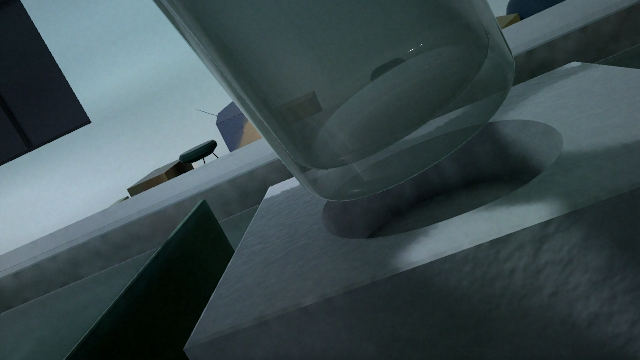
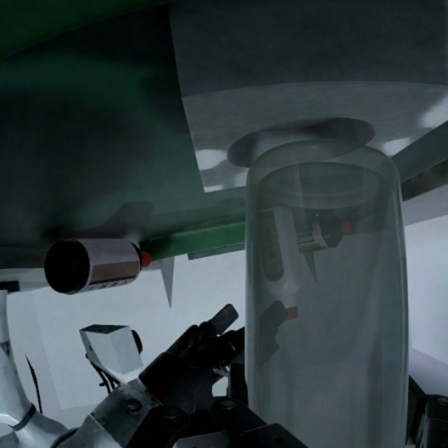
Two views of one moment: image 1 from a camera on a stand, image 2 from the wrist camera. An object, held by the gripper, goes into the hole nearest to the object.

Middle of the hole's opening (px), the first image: (430, 171)
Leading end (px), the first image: (402, 123)
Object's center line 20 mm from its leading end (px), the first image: (364, 65)
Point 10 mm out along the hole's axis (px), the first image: (417, 139)
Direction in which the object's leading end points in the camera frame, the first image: [0.57, 0.73, 0.39]
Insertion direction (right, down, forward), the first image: [0.41, 0.88, 0.25]
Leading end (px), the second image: (321, 173)
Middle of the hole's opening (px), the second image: (301, 146)
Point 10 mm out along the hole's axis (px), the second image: (305, 166)
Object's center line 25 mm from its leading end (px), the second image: (324, 226)
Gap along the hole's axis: 14.4 mm
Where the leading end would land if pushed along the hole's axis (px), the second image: (315, 143)
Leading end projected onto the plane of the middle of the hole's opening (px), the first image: (419, 168)

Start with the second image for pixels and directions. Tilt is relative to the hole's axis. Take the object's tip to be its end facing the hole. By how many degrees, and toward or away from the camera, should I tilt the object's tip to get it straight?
13 degrees, toward the camera.

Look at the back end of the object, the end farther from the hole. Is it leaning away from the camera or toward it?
Toward it

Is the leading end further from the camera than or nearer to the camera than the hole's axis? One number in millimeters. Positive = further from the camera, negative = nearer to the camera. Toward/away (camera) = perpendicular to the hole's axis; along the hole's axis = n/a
-0.3

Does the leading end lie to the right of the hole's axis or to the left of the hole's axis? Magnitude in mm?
6.4 mm right

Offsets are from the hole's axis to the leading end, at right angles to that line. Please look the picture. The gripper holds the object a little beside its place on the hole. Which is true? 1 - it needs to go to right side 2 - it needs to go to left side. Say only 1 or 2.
2

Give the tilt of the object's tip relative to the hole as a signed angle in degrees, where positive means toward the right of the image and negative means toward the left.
+7°

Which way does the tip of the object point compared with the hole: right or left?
Right

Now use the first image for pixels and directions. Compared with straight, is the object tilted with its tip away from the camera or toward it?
It's tilted with its tip away from the camera.

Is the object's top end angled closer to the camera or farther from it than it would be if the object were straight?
It's angled closer to the camera.
